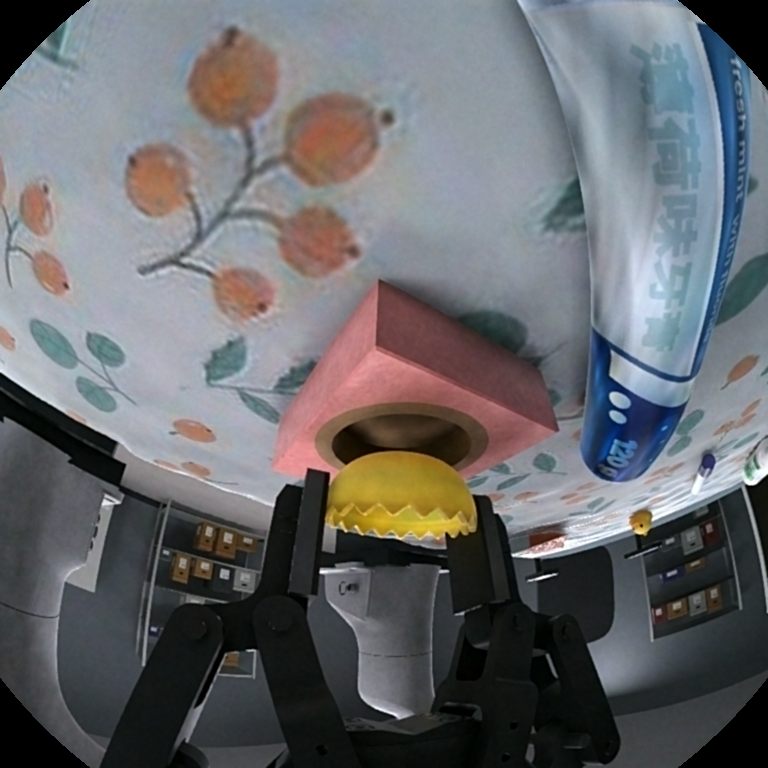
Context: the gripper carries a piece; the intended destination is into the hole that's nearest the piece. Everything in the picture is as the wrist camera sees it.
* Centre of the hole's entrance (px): (401, 451)
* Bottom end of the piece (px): (402, 464)
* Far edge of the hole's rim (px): (402, 477)
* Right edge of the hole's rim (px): (470, 449)
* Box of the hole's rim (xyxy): [331, 413, 471, 477]
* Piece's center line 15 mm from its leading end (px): (399, 509)
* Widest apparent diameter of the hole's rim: 140 px
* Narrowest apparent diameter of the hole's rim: 63 px
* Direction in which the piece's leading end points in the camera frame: [0.08, -0.83, 0.55]
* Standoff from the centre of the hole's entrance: 0.48 cm
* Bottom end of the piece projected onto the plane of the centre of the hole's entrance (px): (401, 450)
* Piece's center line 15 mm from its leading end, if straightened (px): (402, 508)

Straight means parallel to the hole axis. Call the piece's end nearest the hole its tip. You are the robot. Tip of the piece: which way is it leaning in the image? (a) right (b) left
a

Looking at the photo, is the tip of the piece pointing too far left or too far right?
It's pointing too far right.

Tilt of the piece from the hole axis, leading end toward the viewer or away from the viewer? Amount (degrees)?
4° toward

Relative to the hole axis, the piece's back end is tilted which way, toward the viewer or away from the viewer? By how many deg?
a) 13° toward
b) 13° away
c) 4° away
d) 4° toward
c
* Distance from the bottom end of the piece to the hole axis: 0.03 cm
